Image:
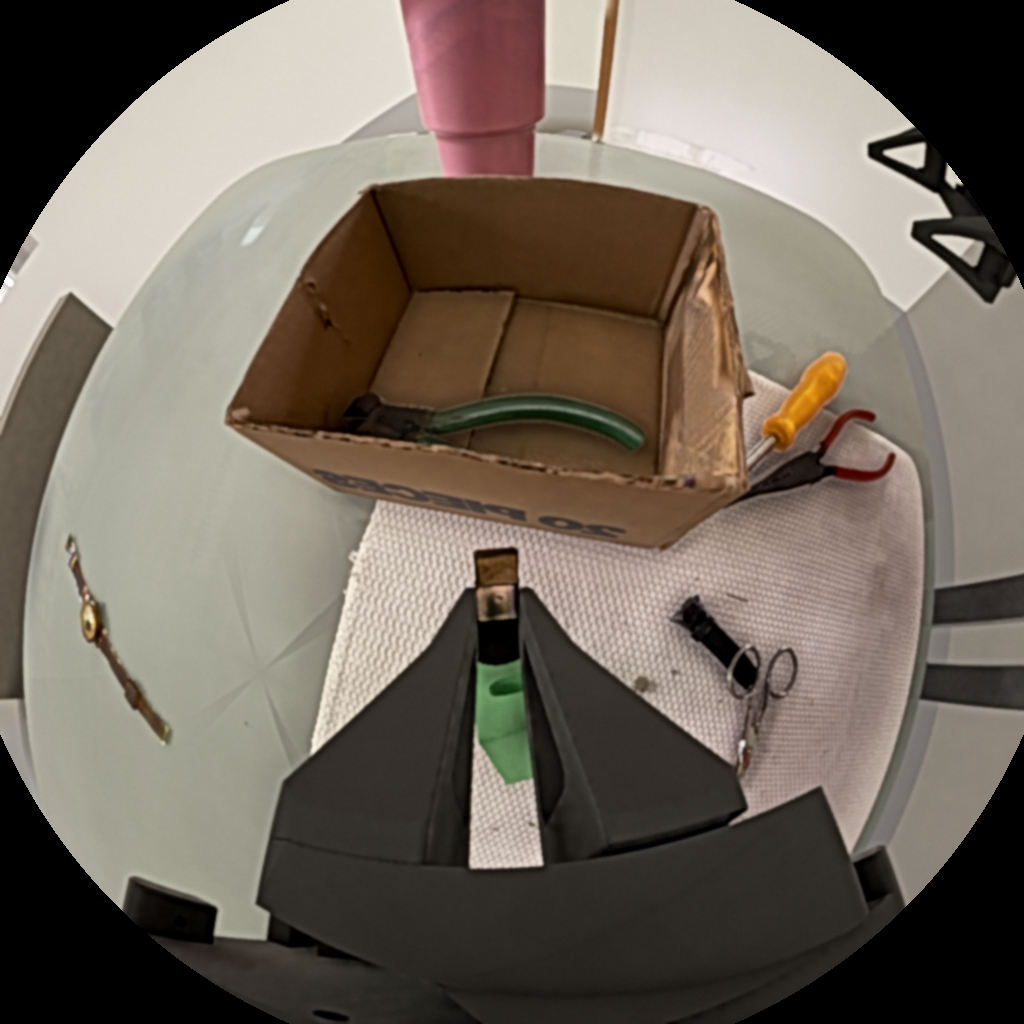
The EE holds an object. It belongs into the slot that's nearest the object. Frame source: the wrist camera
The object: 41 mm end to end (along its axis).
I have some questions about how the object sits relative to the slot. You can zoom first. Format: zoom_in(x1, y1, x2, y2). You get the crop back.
zoom_in(400, 530, 600, 730)
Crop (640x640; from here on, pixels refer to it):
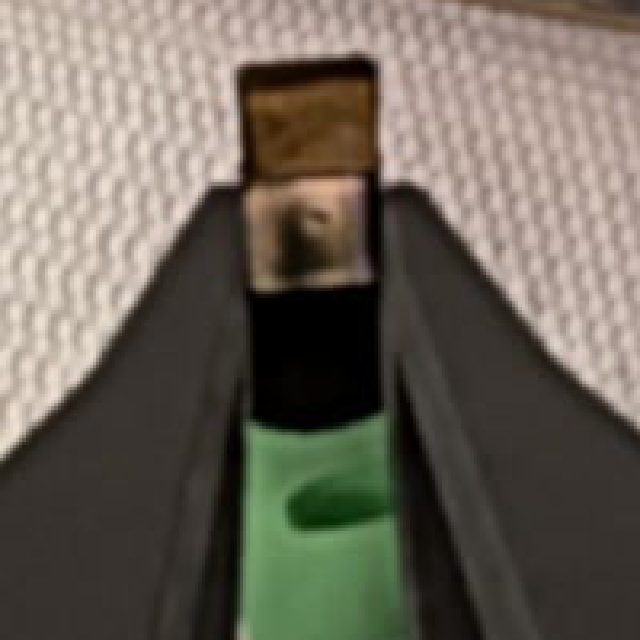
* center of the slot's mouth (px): [395, 484]
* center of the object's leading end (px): [320, 423]
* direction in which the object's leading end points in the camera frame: [0.01, 0.92, 0.39]
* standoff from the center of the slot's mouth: 6 mm
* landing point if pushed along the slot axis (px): [337, 462]
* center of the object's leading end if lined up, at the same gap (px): [380, 444]
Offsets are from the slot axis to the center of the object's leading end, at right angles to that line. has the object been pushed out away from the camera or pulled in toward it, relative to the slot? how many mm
pushed out away from the camera, 6 mm
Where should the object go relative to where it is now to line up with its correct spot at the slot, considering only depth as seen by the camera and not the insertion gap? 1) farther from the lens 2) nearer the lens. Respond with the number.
2
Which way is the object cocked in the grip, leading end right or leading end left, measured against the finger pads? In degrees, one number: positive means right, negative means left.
2
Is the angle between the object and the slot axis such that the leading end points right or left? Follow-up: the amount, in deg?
left, 14 degrees
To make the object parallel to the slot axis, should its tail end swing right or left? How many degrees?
left, 14 degrees
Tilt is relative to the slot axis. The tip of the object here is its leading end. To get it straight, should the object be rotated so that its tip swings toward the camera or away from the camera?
Toward the camera
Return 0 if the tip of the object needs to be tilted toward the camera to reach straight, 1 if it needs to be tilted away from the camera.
0
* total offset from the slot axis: 8 mm
